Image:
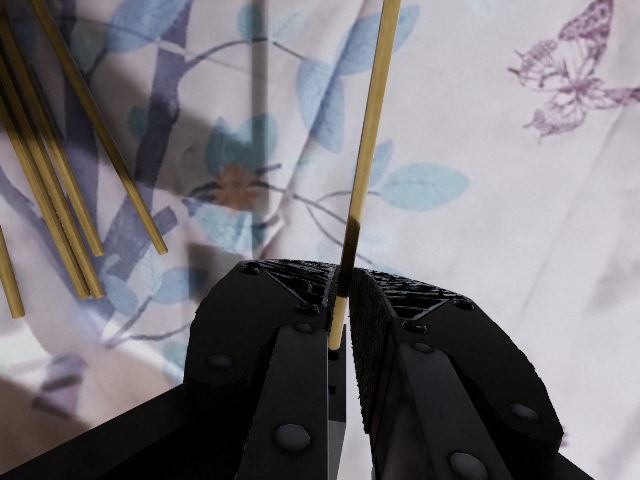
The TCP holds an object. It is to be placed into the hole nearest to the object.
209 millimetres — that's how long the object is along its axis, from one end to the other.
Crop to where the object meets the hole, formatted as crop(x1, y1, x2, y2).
crop(280, 300, 380, 400)
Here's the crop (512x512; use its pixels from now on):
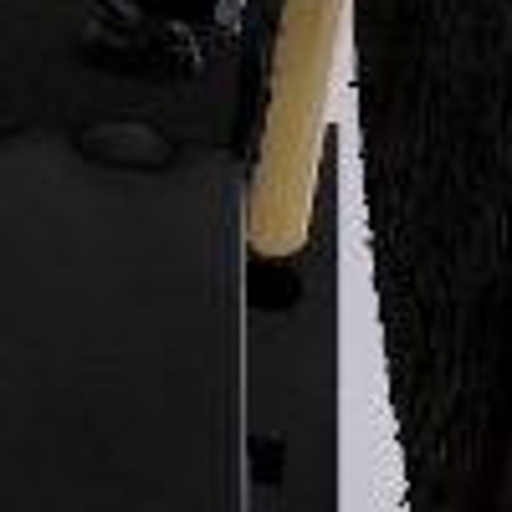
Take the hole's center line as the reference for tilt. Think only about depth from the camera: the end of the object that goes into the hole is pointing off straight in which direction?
Toward the camera
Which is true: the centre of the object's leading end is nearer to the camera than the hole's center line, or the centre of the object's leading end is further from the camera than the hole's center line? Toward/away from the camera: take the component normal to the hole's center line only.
Further
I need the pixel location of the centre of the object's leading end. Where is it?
[270, 243]
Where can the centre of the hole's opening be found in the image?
[264, 284]
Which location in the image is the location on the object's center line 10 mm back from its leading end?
[290, 129]
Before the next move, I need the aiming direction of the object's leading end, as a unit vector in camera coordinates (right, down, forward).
[-0.15, 0.97, 0.21]
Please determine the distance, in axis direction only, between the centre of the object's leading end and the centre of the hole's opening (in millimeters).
1.6 mm
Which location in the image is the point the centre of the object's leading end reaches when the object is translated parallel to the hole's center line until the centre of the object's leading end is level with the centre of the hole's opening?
[268, 259]
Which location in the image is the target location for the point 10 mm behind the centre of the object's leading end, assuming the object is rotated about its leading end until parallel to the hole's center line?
[286, 135]
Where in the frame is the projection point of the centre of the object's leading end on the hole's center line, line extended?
[266, 267]
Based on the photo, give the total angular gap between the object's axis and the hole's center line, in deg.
6°
